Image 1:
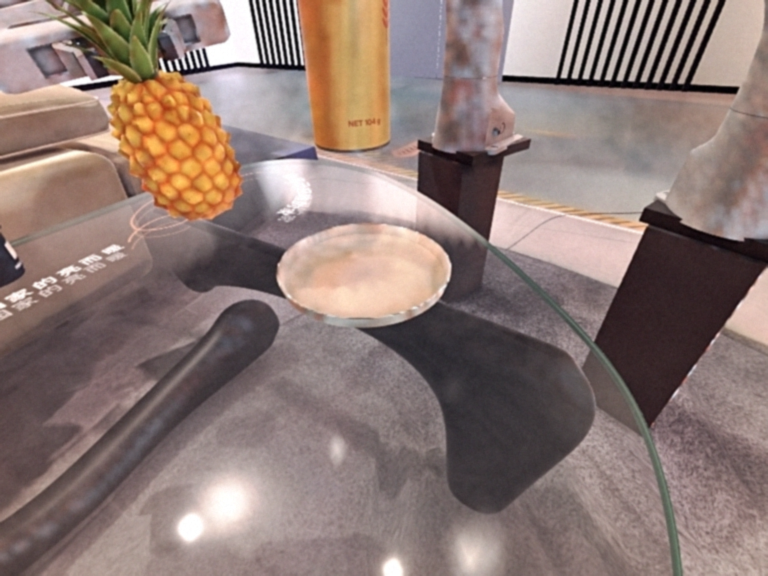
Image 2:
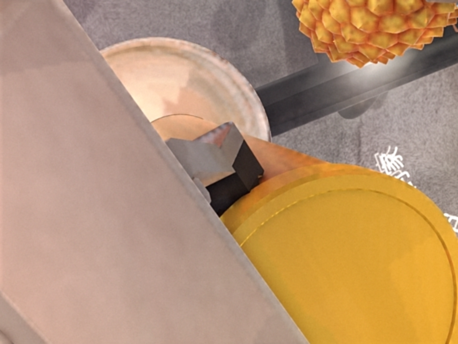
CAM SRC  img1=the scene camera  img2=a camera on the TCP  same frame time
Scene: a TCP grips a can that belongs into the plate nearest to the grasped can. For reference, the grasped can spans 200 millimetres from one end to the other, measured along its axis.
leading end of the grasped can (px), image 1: (352, 142)
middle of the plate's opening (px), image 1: (363, 262)
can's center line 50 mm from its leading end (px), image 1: (348, 79)
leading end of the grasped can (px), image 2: (179, 171)
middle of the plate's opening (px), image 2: (161, 156)
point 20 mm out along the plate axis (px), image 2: (164, 159)
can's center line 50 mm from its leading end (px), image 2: (197, 188)
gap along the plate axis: 137.8 mm
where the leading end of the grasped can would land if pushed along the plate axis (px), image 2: (150, 143)
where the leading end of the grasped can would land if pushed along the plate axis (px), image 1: (360, 269)

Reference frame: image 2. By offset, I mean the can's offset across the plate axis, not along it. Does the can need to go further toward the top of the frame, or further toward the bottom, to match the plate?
Further toward the bottom

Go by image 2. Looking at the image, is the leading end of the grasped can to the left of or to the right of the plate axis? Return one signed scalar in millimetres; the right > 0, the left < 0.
-8.9

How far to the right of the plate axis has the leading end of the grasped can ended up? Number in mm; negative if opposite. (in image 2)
-8.9

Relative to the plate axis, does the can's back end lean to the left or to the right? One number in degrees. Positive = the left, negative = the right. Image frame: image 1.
0

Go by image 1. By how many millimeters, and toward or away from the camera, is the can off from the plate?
13.6 mm toward the camera.
